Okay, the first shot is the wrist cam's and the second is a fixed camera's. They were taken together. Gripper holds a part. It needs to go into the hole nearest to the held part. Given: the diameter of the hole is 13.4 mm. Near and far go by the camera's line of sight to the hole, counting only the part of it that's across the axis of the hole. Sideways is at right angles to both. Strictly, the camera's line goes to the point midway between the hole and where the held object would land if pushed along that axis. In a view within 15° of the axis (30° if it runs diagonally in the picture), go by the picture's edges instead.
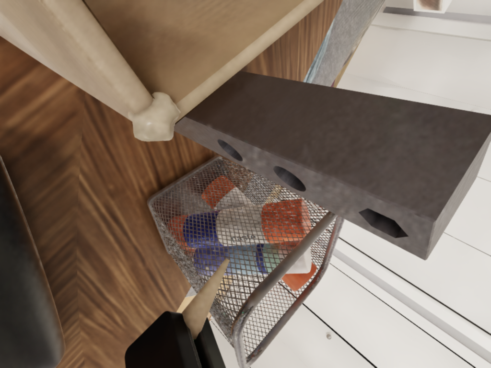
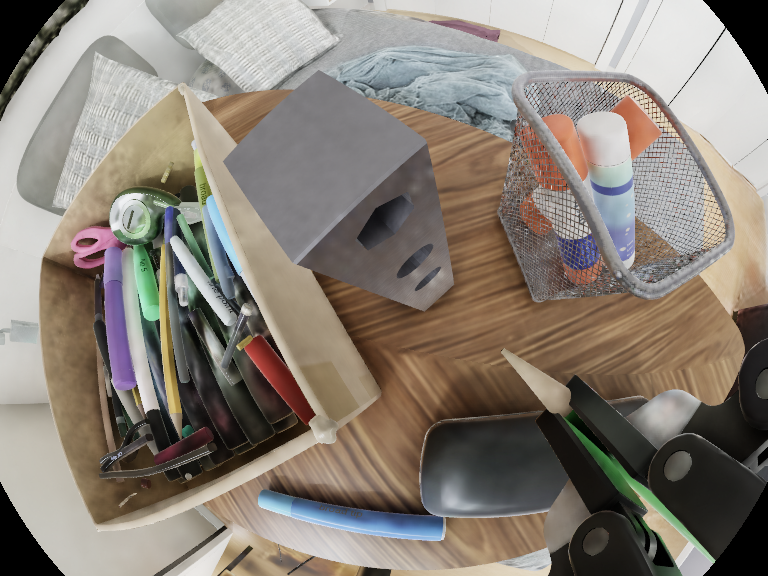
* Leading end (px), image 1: [228, 259]
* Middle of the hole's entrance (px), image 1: [289, 178]
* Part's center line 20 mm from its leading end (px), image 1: [195, 314]
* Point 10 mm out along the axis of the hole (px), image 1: [271, 201]
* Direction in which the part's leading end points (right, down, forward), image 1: [0.51, -0.85, 0.11]
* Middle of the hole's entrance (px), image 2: [415, 261]
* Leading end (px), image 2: [502, 349]
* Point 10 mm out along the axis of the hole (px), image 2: [440, 288]
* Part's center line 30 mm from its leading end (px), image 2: [578, 417]
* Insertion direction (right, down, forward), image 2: [-0.64, -0.73, 0.26]
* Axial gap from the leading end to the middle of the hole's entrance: 33 mm
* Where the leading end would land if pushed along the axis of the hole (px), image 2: [419, 258]
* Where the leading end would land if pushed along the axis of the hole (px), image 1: [288, 180]

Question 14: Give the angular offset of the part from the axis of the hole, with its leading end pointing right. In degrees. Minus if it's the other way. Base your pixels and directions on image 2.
-8

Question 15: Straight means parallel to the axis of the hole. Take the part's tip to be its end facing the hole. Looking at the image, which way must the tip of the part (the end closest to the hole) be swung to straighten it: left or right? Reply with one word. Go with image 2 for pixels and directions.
right
